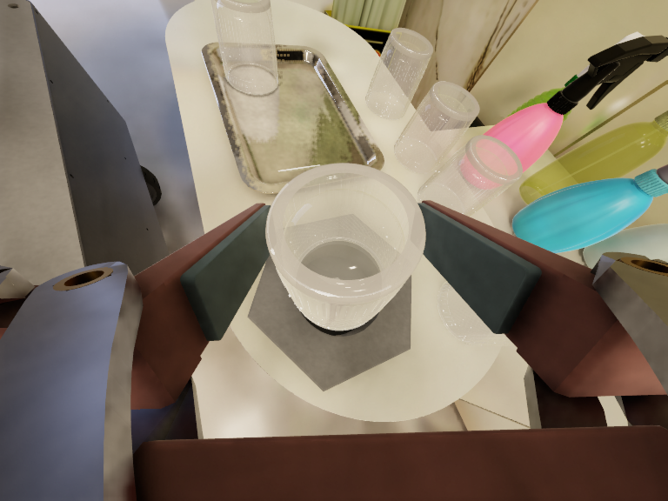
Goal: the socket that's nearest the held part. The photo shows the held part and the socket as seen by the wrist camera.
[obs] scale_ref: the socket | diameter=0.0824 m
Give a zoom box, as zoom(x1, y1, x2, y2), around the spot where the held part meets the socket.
zoom(270, 170, 470, 370)
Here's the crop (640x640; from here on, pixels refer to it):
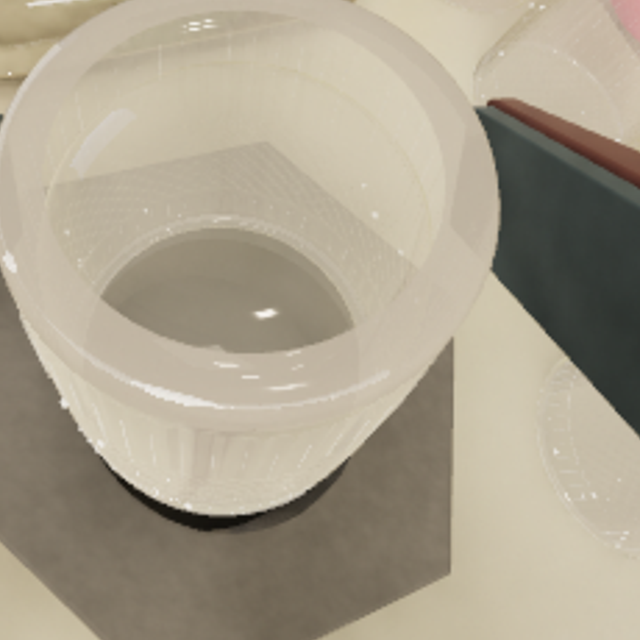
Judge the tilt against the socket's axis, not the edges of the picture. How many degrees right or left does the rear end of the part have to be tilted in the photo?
11.1° right.
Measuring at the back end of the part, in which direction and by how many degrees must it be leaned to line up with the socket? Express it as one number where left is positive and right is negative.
-11.1°
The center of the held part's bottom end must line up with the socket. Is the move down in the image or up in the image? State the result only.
Down
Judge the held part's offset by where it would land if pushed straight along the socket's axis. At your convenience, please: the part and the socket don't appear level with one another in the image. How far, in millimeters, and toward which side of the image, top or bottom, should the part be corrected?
Toward the bottom, 3.6 mm
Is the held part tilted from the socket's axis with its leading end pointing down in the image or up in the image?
Down
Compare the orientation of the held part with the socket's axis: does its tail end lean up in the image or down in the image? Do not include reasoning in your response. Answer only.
Up
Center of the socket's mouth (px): (228, 373)
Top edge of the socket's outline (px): (226, 238)
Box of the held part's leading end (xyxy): [68, 217, 373, 515]
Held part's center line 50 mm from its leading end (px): (229, 280)
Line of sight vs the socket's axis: 18.0°
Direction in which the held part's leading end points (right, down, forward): [-0.01, 0.41, 0.91]
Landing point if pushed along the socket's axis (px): (213, 359)
